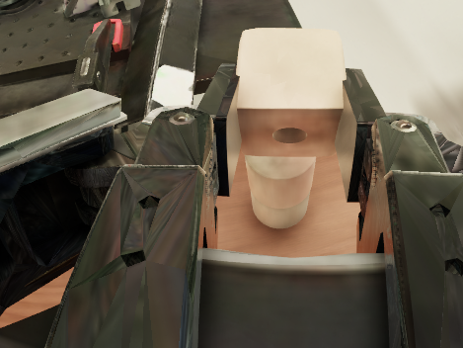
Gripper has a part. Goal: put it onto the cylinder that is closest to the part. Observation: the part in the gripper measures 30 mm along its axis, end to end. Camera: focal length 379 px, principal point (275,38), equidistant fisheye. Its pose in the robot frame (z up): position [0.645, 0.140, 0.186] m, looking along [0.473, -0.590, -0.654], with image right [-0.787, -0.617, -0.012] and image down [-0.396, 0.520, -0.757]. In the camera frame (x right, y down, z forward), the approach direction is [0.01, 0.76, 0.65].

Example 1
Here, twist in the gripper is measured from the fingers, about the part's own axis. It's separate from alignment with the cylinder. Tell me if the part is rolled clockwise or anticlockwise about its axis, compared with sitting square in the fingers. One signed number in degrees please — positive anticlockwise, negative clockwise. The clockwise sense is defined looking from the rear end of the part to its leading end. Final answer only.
1
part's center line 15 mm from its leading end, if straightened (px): (289,90)

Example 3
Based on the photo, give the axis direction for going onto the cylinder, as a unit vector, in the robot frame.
[0.00, 0.00, -1.00]

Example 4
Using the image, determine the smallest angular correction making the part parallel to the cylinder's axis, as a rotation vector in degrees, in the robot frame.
[6, 5, 0]

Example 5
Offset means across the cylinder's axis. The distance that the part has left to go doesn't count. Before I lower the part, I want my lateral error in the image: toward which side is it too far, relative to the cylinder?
The right.

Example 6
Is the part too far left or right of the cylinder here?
right
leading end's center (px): (289,119)

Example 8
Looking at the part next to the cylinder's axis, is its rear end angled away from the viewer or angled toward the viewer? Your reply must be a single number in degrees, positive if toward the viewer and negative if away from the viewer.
7

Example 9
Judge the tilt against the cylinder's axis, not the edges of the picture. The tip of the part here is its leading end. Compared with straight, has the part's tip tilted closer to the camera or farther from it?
Farther from the camera.

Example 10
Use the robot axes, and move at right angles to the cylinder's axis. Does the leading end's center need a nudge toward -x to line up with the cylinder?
no
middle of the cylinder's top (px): (280,147)
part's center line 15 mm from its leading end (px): (290,95)

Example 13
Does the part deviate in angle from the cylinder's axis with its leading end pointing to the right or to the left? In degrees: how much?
0°

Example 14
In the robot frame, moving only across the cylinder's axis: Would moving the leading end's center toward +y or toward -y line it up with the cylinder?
-y

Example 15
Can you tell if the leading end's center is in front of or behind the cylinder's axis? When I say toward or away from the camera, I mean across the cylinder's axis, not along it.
in front

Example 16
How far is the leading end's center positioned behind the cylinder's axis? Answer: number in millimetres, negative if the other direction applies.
-5.0
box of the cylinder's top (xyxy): [243, 118, 317, 179]
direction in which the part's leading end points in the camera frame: [0.01, 0.67, 0.75]

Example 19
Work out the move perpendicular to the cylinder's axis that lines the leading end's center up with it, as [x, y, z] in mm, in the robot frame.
[5.4, -2.2, 0.0]
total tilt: 7°
